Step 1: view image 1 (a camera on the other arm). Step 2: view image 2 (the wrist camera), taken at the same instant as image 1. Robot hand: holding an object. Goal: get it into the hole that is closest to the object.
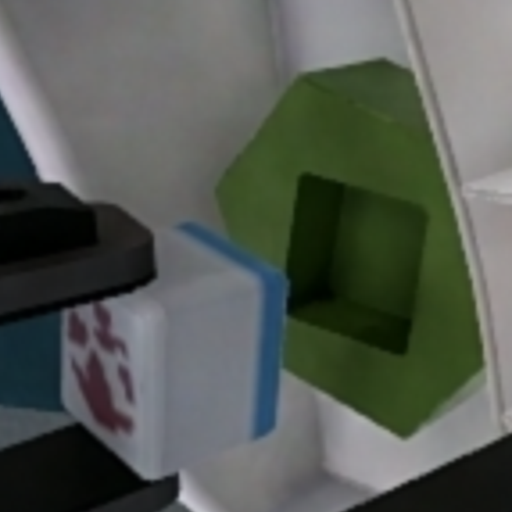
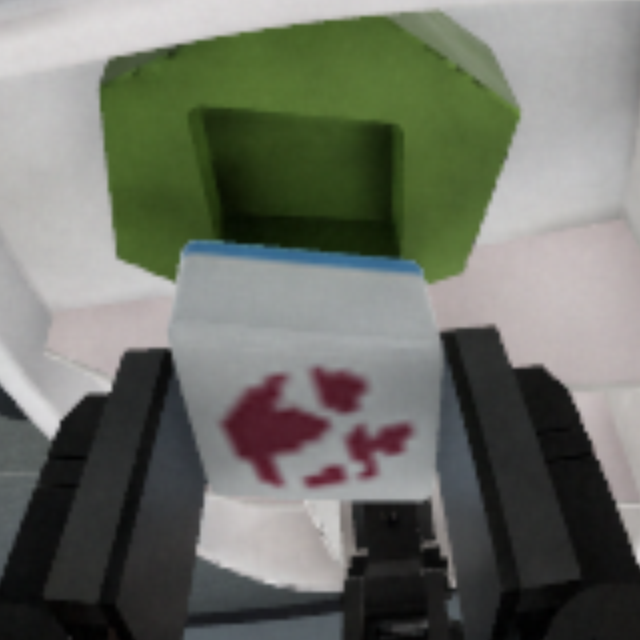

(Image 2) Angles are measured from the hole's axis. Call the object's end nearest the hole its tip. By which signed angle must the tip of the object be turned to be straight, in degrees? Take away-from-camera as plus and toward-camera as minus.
-12°
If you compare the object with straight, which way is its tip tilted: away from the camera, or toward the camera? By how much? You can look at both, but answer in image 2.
Away from the camera, 12 degrees
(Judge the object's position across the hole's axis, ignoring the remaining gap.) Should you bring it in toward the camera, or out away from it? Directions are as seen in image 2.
In toward the camera
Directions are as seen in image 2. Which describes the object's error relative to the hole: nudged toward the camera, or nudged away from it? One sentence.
It's nudged away from the camera.
